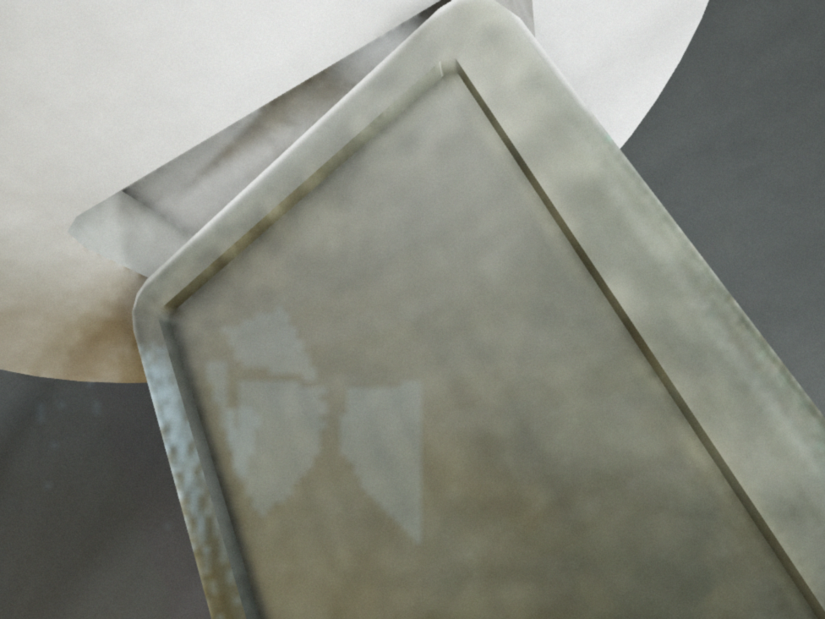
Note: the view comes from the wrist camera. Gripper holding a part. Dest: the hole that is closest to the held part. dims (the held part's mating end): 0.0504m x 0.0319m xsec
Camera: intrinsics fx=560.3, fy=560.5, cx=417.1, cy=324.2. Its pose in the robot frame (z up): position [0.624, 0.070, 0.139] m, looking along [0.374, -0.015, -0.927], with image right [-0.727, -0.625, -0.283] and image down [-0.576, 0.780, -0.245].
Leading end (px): (359,203)
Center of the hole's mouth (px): (344,180)
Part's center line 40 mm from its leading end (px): (519,523)
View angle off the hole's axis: 53°
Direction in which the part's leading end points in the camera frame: [-0.41, -0.83, 0.38]
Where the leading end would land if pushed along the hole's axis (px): (352,189)
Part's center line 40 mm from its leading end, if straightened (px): (520,523)
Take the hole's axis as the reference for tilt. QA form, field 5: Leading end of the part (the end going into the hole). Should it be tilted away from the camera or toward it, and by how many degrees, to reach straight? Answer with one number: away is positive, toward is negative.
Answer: -2°
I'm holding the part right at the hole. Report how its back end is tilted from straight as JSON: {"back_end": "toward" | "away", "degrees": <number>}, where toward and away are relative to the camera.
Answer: {"back_end": "toward", "degrees": 2}
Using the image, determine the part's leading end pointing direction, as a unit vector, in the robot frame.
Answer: [0.92, -0.39, -0.04]
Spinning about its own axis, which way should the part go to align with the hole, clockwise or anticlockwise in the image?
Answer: It should go clockwise.
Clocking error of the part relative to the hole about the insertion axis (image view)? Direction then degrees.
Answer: CCW 16 deg
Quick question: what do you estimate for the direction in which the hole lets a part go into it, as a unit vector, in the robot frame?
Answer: [0.92, -0.40, 0.00]
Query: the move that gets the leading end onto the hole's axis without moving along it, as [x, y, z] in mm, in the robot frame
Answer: [0.0, 0.0, 2.2]
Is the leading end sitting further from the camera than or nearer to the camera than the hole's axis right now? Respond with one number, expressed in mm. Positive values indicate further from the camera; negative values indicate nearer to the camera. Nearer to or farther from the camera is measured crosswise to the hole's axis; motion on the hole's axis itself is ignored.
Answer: 2
